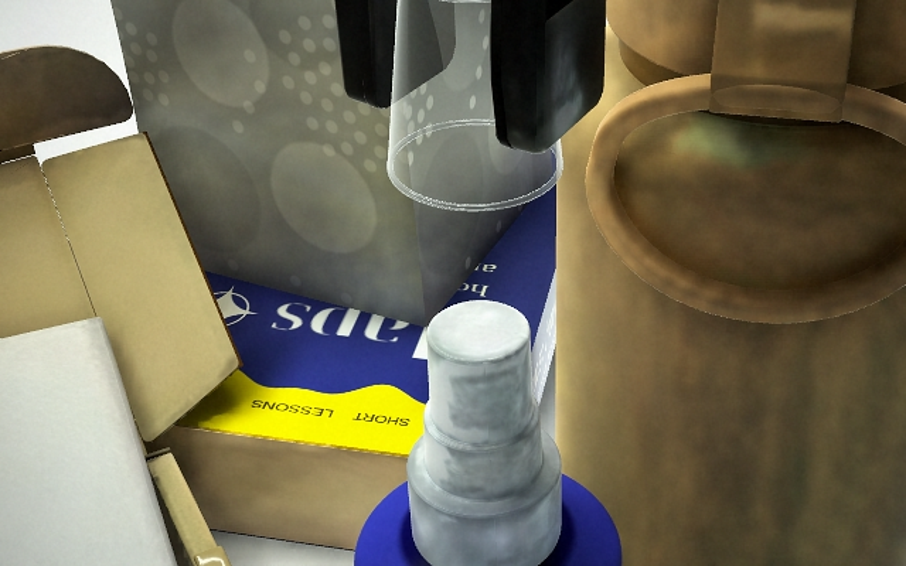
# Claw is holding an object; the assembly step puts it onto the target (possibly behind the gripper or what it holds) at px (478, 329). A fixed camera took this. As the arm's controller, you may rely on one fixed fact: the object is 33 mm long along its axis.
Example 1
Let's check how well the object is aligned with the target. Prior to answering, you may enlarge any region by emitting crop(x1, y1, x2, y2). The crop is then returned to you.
crop(250, 0, 730, 480)
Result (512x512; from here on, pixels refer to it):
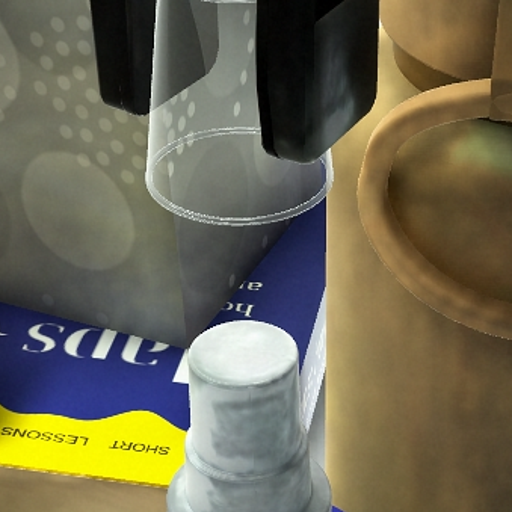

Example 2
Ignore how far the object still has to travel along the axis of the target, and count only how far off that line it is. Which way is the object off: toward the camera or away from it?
Away from the camera, 2.4 mm.

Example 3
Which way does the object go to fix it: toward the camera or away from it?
Toward the camera, 2.4 mm.

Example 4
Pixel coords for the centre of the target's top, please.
[242, 351]

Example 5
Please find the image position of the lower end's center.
[239, 176]

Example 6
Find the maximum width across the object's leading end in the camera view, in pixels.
188 px

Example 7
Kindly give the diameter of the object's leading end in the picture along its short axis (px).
95 px

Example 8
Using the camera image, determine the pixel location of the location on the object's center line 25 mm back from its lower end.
[237, 17]

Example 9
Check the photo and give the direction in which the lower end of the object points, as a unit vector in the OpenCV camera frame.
[0.02, 0.82, 0.57]

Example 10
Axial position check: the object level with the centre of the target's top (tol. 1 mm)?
no

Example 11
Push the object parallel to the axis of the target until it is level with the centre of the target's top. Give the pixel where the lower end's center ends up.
[245, 342]

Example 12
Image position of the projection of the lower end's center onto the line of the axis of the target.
[236, 185]
